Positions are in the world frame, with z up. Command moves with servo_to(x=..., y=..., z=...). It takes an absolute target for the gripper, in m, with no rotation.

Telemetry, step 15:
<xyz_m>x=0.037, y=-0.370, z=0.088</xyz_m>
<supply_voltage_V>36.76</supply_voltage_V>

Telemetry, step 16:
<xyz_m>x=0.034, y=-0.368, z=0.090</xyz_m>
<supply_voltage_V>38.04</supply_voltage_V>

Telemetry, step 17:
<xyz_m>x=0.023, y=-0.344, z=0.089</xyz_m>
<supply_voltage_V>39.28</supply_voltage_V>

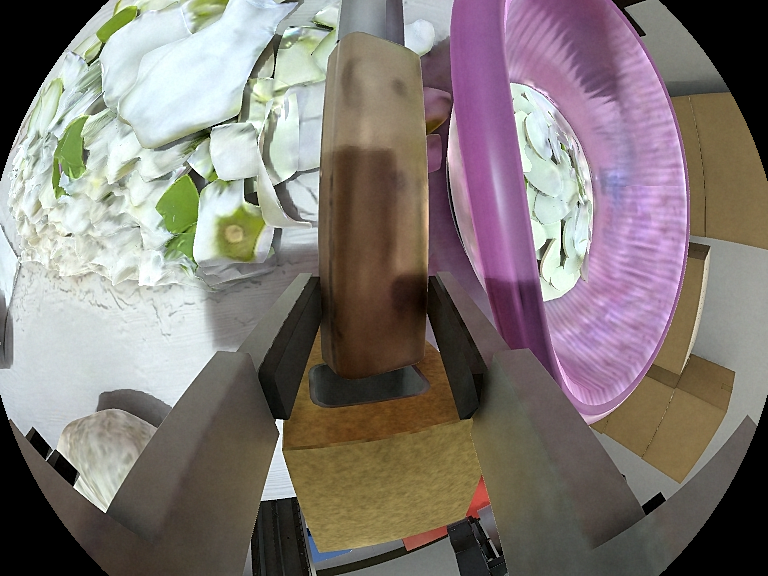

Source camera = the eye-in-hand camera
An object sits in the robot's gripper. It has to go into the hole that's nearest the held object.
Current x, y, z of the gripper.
x=0.023, y=-0.344, z=0.089
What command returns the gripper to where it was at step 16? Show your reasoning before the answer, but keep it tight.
Now at x=0.023, y=-0.344, z=0.089
Move by x=0.011, y=-0.024, z=0.001
x: 0.023 + 0.011 = 0.034
y: -0.344 - 0.024 = -0.368
z: 0.089 + 0.001 = 0.090
Final answer: servo_to(x=0.034, y=-0.368, z=0.090)
